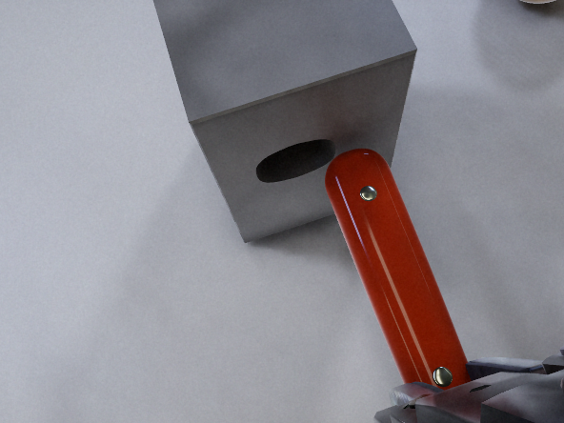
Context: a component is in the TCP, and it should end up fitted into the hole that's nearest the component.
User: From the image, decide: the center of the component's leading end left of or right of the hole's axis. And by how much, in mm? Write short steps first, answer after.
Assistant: Leading end at (347, 154), hole at (296, 161)
Gap along the axis ≈ 3.4 mm
Pushed straight in, it lands at (343, 144)
Its miss has a component of 50.2 px right
Scale that way ≈ 3.39 px/mm
Offset = 50.2 / 3.39 = 14.8 mm
So: 14.8 mm right
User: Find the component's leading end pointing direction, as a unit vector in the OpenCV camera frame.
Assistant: [-0.29, -0.88, 0.37]
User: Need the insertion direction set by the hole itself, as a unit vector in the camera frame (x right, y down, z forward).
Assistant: [-0.30, -0.88, 0.37]
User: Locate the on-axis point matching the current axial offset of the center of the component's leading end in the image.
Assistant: (299, 171)
